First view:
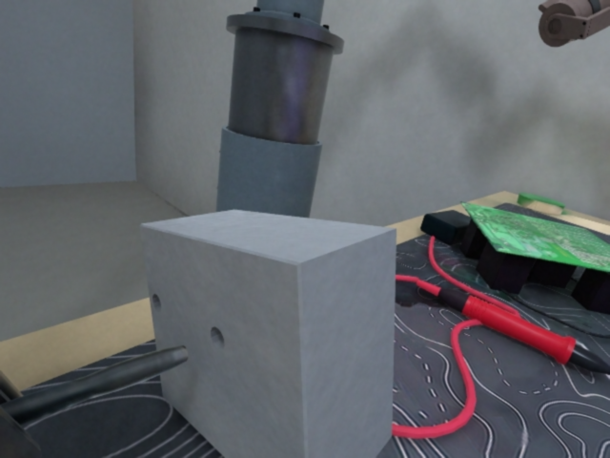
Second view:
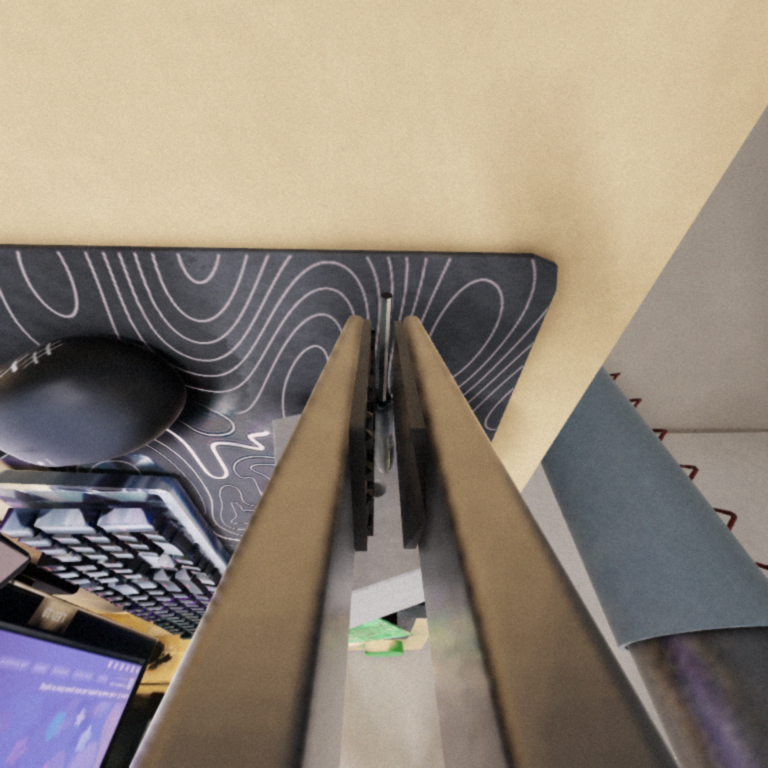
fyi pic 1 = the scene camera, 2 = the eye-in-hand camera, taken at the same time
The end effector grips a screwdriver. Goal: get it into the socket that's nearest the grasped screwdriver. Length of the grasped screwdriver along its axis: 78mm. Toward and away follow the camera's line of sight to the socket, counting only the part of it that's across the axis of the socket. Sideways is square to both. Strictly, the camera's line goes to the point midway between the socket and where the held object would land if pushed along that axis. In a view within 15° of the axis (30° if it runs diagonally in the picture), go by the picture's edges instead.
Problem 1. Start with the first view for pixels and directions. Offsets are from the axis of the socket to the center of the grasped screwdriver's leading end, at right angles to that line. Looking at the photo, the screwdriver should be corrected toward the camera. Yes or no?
Yes
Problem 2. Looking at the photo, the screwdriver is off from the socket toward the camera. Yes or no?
No
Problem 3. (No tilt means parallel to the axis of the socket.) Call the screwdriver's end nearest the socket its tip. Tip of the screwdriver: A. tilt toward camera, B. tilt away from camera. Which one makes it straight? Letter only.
A
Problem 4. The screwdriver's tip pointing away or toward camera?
away
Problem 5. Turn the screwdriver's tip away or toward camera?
toward
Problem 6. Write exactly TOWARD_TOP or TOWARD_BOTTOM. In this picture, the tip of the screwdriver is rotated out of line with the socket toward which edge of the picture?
TOWARD_BOTTOM
